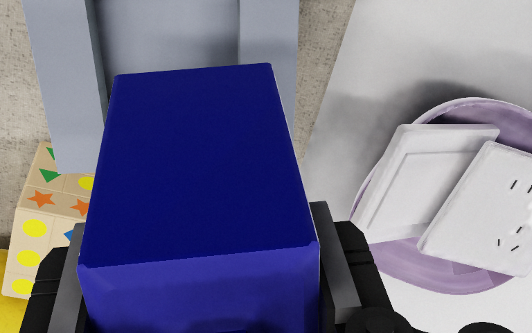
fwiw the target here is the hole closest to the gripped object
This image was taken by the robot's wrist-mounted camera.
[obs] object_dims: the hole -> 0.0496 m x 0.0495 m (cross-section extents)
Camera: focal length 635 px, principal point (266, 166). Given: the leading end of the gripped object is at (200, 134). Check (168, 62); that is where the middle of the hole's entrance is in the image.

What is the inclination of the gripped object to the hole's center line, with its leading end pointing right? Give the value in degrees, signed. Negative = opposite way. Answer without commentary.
-0.6

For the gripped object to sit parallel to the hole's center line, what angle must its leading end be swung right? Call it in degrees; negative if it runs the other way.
+0.6

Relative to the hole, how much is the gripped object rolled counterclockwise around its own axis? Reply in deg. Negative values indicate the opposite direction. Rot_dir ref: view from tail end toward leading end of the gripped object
+2.8

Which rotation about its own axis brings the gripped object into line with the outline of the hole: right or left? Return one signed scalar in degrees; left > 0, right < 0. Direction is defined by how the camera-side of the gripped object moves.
-2.8

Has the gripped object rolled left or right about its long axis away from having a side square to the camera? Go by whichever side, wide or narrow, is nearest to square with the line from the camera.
left

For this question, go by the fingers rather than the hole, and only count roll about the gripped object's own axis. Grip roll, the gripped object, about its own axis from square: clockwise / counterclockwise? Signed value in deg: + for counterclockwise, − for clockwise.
+0.8

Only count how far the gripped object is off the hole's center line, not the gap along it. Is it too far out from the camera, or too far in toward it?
Too far out from the camera, 5.8 mm.

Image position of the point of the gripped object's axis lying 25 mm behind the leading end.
(202, 183)

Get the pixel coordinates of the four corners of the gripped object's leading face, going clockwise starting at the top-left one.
(113, 73), (272, 60), (276, 187), (137, 200)

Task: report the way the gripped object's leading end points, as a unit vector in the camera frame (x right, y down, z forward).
[-0.11, -0.56, 0.82]

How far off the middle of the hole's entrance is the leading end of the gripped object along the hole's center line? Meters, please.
0.0365 m

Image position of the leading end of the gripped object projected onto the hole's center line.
(164, 116)

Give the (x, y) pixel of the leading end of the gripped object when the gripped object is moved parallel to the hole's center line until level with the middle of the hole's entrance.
(199, 79)
